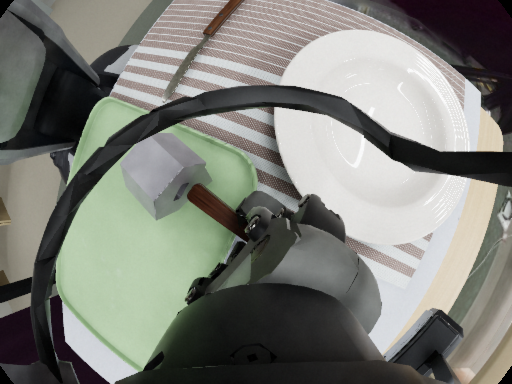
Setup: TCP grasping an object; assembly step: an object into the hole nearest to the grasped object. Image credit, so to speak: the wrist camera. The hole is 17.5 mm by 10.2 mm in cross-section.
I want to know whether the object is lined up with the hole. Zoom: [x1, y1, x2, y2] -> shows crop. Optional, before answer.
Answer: [150, 150, 250, 250]
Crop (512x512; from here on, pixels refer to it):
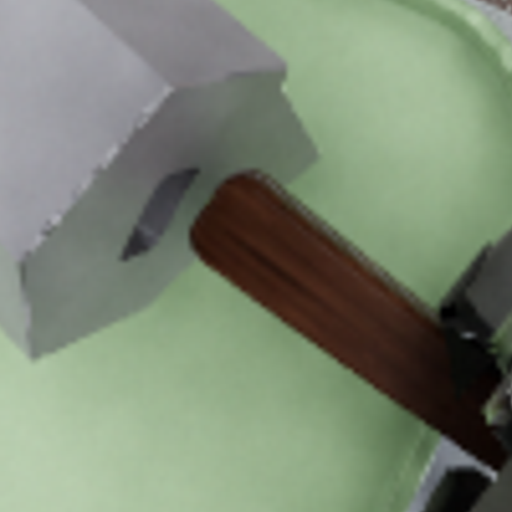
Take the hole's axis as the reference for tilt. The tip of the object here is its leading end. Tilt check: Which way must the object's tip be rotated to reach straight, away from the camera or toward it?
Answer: The tip must be rotated 12° away from the camera.
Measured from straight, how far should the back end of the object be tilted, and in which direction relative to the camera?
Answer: 12°, toward the camera
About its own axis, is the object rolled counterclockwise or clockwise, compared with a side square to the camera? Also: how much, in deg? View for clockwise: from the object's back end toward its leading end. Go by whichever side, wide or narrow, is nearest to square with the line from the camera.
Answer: Counterclockwise, 21°
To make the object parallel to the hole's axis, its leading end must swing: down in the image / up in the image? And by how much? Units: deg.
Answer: Up, 5°
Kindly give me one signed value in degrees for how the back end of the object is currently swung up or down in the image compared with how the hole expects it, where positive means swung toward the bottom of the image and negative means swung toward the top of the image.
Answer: -5°
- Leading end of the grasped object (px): (211, 199)
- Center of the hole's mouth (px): (158, 214)
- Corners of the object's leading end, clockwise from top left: (226, 171), (242, 161), (197, 226), (180, 239)
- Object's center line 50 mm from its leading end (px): (465, 391)
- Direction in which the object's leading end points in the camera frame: [-0.79, -0.61, -0.12]
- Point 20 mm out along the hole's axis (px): (249, 300)
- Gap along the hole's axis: 0.34 cm
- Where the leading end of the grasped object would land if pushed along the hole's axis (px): (196, 186)
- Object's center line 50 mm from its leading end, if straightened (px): (452, 413)
